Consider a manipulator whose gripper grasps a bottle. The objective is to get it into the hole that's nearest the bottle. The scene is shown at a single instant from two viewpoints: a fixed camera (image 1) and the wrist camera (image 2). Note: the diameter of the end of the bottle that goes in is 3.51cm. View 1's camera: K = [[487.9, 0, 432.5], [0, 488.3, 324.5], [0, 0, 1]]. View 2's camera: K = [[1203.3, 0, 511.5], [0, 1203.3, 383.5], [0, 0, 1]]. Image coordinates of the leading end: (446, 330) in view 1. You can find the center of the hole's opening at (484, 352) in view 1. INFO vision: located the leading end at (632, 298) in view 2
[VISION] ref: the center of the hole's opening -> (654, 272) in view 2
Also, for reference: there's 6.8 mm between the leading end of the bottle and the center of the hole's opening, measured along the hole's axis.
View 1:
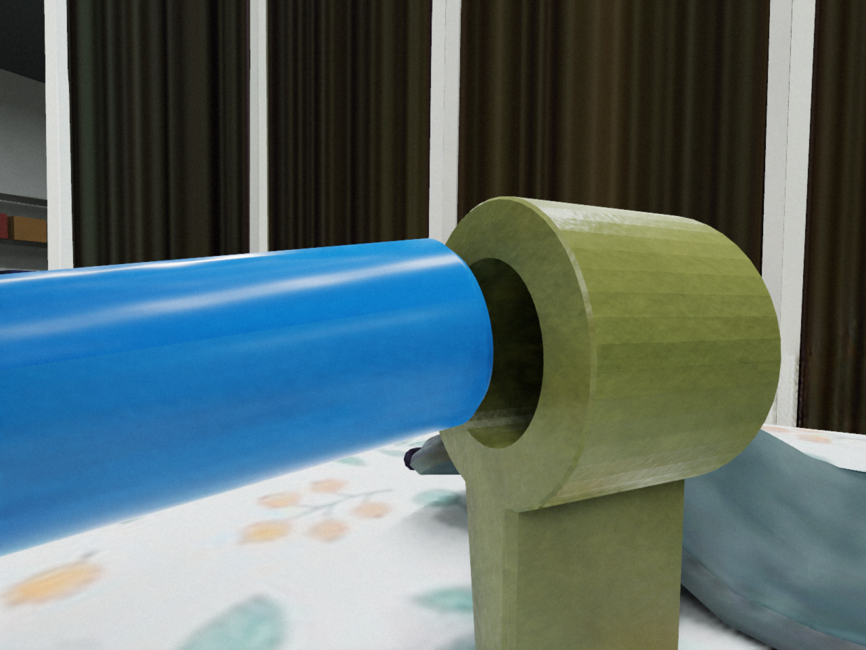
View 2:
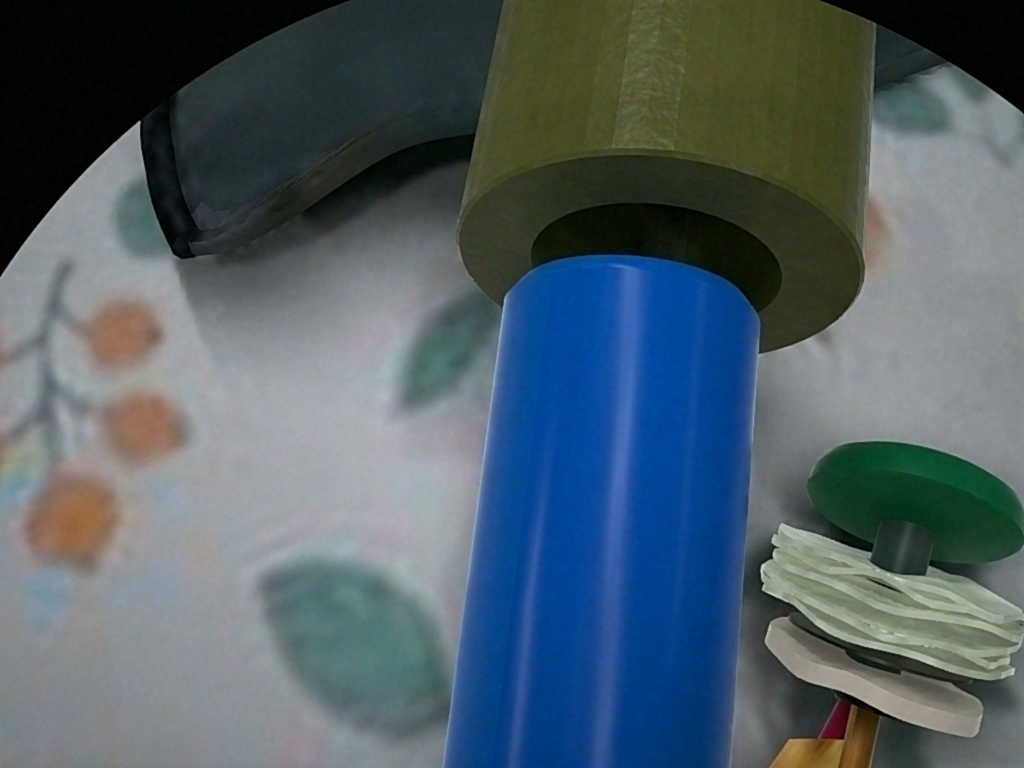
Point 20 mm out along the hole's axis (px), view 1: (385, 356)
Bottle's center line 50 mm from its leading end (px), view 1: (144, 385)
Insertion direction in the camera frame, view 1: [0.91, -0.01, 0.42]
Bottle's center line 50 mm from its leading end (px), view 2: (595, 667)
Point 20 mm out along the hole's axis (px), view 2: (638, 399)
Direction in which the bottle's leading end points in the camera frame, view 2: [0.12, -0.96, 0.27]
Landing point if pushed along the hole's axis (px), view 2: (638, 255)
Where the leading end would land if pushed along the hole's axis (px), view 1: (478, 330)
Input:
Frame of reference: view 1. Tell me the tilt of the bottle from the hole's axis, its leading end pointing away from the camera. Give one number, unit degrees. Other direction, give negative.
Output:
+1
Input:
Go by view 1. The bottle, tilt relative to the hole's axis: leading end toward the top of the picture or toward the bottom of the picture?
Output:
Up
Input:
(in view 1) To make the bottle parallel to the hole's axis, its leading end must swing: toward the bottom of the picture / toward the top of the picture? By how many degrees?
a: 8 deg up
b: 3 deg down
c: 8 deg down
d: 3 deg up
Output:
c
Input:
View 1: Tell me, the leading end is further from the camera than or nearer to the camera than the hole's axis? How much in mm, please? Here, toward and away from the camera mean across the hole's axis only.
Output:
Further, 2.3 mm
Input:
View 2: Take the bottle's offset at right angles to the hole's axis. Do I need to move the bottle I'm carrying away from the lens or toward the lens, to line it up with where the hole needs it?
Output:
I need to move it away from the lens.
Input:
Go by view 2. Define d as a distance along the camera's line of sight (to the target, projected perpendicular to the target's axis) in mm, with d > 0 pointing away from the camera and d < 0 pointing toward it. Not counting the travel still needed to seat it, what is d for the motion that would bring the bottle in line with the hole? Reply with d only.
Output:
4.1
